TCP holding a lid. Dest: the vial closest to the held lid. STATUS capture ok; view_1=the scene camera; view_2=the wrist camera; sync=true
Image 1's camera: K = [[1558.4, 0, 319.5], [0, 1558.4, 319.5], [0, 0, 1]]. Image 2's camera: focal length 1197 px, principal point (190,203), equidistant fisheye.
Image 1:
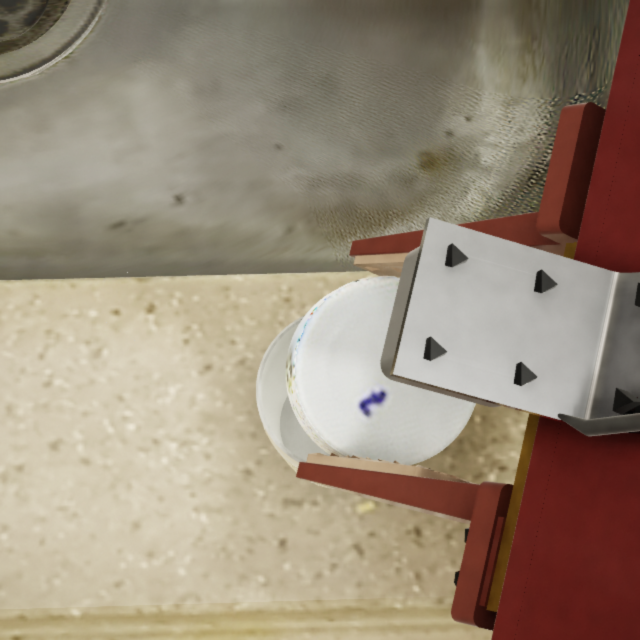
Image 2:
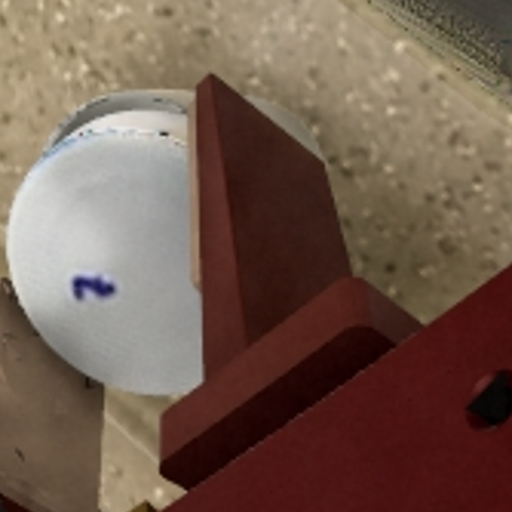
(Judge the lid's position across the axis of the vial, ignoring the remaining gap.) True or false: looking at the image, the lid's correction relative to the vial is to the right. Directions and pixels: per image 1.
False
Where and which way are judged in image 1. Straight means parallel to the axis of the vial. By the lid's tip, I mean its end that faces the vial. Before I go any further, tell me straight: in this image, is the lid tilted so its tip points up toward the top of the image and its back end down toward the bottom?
Yes
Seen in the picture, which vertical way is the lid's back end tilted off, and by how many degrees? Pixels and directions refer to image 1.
Down, 6°
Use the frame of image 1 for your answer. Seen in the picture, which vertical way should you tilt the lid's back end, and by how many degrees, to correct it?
Up, 6°
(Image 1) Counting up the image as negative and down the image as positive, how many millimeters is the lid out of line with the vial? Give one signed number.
-1.9 mm
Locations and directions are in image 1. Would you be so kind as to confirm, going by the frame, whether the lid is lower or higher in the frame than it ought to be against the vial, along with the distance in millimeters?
Higher, 1.9 mm
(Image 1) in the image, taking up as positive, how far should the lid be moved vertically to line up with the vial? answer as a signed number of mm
-1.9 mm
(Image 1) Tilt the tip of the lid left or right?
Right
